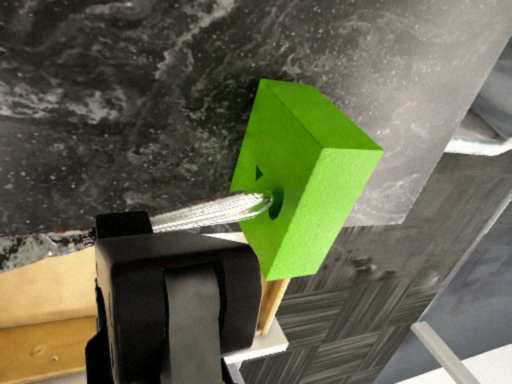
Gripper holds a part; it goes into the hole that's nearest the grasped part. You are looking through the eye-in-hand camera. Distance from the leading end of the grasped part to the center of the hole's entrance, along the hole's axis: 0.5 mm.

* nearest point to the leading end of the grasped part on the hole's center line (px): (275,202)
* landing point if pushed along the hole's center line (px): (272,199)
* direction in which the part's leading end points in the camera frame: [0.81, -0.13, 0.57]
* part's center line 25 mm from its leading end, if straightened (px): (233,200)
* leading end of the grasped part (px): (272,199)
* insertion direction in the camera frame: [0.90, -0.02, 0.44]
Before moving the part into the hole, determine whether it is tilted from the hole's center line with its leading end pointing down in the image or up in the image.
up
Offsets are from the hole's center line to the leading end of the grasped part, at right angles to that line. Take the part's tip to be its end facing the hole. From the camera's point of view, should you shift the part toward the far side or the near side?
The near side
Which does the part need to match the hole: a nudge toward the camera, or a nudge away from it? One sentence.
It needs a nudge toward the camera.
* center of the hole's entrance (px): (275,202)
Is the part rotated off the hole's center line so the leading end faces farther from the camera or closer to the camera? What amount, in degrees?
8.4° farther
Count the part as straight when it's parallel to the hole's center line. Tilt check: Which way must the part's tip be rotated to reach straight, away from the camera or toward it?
The tip must be rotated 8.4° toward the camera.
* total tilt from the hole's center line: 10.7°
